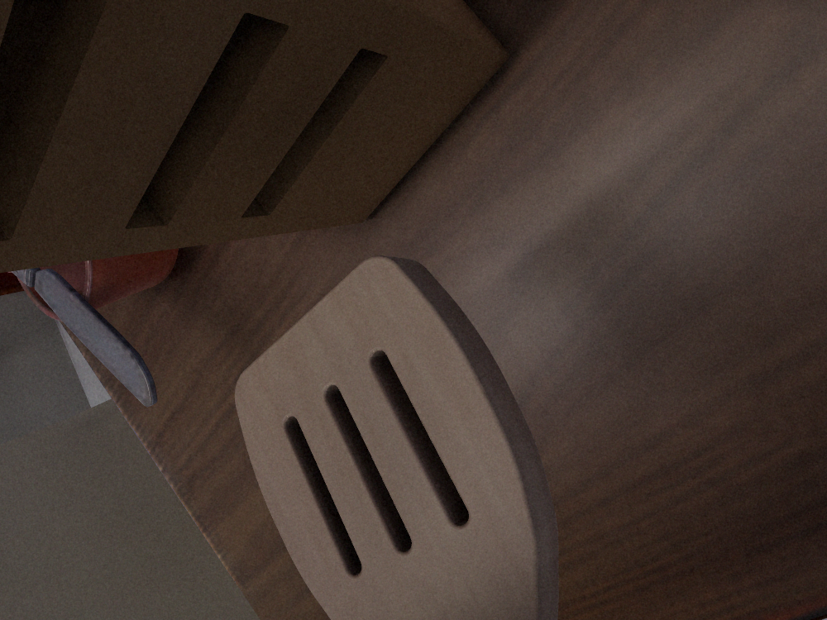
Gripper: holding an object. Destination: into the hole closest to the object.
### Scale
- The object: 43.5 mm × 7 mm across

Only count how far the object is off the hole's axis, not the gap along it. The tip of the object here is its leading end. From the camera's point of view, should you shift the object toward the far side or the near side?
The far side
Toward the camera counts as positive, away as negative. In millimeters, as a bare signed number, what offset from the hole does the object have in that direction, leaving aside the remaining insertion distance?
0.9
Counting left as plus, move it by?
-2.8 mm
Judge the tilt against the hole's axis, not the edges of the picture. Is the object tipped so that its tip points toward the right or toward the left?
Its tip points toward the right.
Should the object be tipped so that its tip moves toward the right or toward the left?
Its tip should move toward the left.
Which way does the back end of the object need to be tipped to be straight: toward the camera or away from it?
The back end needs to be tipped away from the camera.
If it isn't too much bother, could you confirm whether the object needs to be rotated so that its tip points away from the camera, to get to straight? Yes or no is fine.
No
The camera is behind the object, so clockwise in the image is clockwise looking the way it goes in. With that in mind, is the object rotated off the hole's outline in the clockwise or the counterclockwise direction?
It's rotated off in the clockwise direction.
